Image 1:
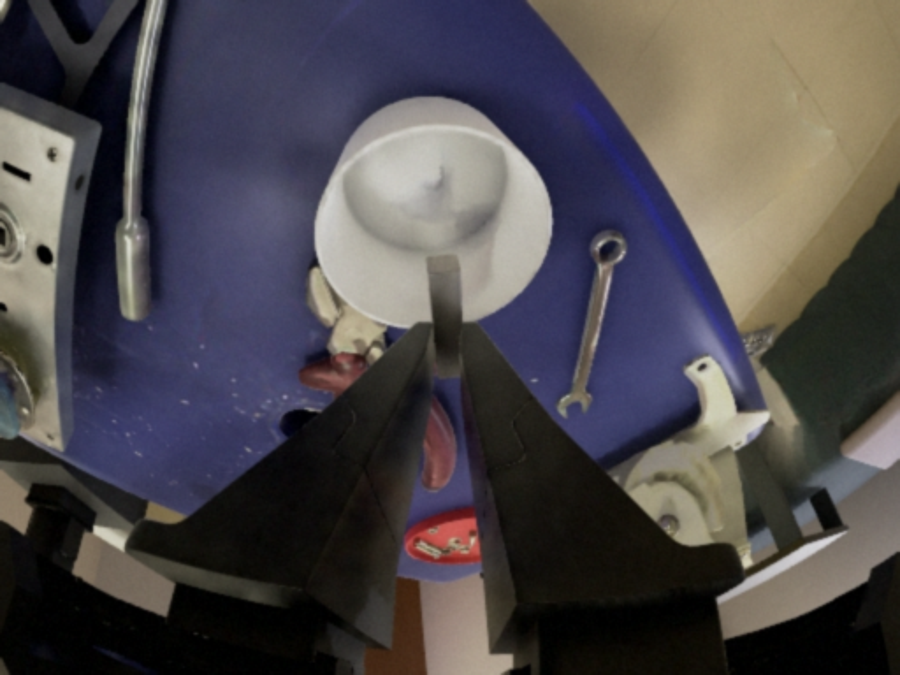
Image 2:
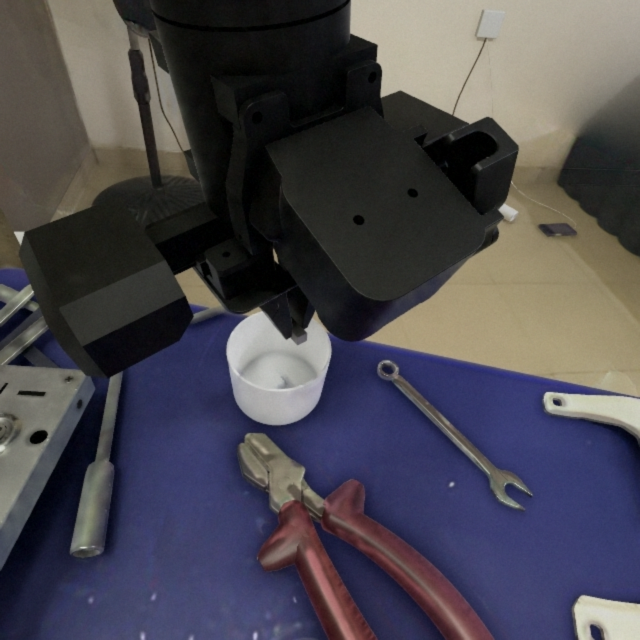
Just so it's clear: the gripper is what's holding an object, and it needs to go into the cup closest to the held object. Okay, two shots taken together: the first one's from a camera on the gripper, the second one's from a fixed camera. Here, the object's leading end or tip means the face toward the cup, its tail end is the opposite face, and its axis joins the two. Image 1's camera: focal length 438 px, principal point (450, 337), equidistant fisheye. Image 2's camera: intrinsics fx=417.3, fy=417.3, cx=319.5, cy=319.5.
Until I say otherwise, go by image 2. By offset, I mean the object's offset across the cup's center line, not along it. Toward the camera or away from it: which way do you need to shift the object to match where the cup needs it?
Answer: Away

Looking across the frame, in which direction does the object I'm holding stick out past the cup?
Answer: To the right.

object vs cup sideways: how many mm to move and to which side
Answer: 3.3 mm, left

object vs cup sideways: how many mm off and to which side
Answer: 3.3 mm, right
